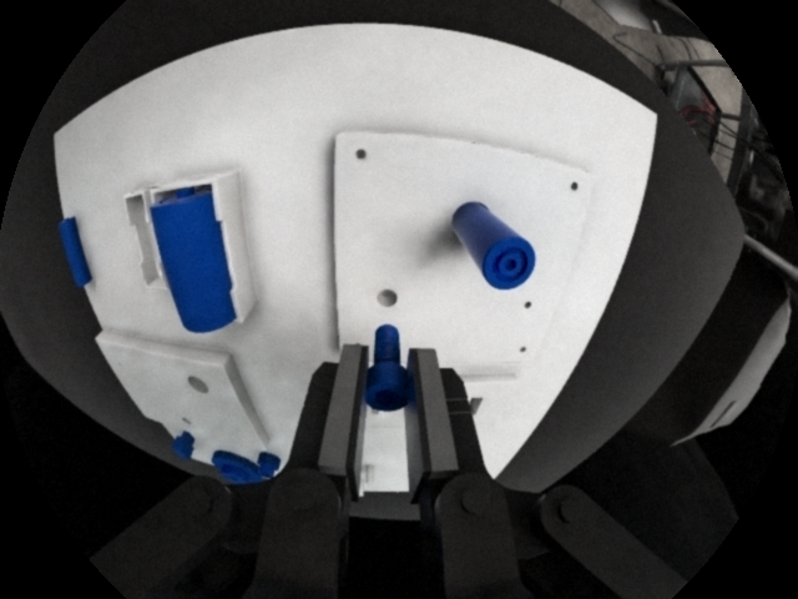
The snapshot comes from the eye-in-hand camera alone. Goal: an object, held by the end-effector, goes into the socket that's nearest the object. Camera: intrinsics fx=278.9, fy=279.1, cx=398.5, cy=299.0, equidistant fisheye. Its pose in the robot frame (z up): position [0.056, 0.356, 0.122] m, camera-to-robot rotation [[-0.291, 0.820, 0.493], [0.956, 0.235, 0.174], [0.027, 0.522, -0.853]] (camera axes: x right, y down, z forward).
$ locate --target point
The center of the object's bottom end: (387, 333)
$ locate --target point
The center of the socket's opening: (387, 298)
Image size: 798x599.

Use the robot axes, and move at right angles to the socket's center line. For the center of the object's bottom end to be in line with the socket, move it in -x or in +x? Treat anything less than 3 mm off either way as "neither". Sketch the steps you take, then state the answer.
Move right ≈ -0.3 mm, along [-0.26, 0.97, 0.00]
Move away from the camera ≈ 5.0 mm, along [0.97, 0.26, 0.00]
x: -0.3 × -0.26 + 5.0 × 0.97 = 4.9 mm
So: +x
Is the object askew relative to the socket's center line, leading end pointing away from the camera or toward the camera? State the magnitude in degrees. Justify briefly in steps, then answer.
Leading end at (387, 333)
20 mm back along its center line: (387, 376)
If it were straight, that would be at (386, 376)
The difference has a component of 0.2 px toward the camera
At about 2.33 px/mm, that's 0.2 / 2.33 = 0.1 mm
Its rear end leans asin(0.1 / 20) = 0° that way
So: 0°
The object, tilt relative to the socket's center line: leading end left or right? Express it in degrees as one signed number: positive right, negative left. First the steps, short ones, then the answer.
Leading end at (387, 333)
20 mm back along its center line: (387, 376)
If it were straight, that would be at (386, 376)
The difference has a component of 0.4 px right
At about 3.48 px/mm, that's 0.4 / 3.48 = 0.1 mm
Its rear end leans asin(0.1 / 20) = 0° that way
So: 0
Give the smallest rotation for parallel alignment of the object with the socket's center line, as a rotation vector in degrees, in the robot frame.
[0, 0, 0]
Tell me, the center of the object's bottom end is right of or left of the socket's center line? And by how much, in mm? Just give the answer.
right, 0.3 mm
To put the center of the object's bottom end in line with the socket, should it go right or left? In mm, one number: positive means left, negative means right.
0.3
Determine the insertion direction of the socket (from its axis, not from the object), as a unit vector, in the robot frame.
[0.00, 0.00, -1.00]
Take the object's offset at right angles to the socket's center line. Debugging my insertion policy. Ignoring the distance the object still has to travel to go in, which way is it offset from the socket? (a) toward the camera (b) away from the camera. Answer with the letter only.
a
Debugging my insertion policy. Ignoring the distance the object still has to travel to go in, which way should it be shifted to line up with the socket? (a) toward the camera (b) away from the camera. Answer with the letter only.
b
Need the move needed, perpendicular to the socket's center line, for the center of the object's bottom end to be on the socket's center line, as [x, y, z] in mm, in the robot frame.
[4.9, 1.0, 0.0]
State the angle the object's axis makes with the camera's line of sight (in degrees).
38°
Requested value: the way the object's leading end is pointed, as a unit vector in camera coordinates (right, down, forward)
[-0.03, -0.52, 0.85]
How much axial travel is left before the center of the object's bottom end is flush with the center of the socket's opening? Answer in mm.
31.5 mm
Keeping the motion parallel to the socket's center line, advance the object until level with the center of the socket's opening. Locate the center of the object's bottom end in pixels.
(387, 288)
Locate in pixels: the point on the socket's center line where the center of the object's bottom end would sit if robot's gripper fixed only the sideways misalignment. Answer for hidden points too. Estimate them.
(386, 344)
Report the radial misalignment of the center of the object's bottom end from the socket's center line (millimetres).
5.0 mm
